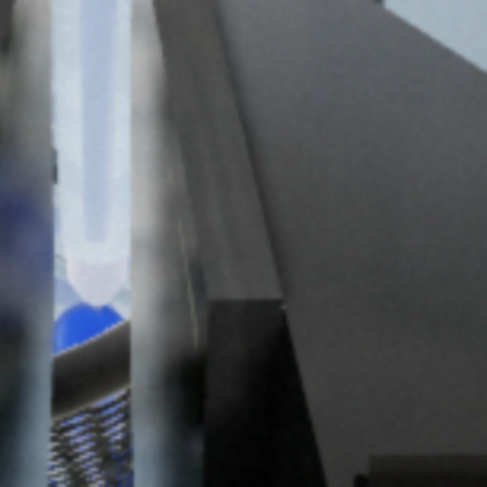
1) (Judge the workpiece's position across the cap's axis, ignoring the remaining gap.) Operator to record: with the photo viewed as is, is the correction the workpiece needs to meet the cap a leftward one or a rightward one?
Leftward
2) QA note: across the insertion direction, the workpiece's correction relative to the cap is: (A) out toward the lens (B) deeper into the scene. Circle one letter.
A
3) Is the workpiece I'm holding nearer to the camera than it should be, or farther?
It's farther than it should be.
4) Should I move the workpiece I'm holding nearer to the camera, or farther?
I should move it nearer.
